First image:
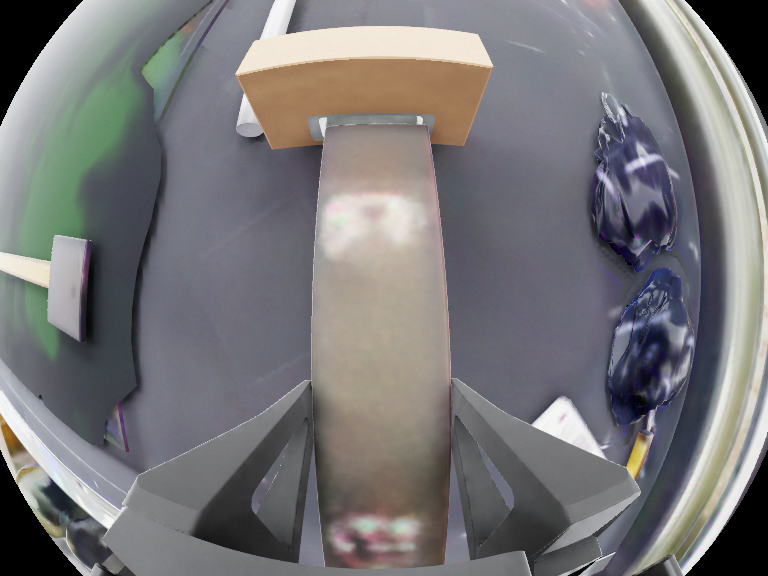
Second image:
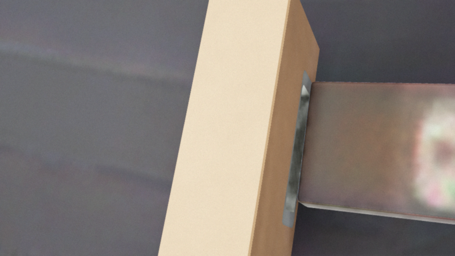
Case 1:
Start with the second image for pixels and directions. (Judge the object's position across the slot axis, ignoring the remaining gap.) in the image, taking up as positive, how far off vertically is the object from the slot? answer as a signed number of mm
+2.6 mm
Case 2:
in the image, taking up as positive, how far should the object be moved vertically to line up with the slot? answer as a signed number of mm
-2.6 mm
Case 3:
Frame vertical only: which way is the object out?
Toward the top
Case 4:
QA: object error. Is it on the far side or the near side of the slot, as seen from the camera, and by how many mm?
Far side, 2.6 mm
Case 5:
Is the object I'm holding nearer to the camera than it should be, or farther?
It's farther than it should be.
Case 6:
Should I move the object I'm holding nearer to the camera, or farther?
I should move it nearer.
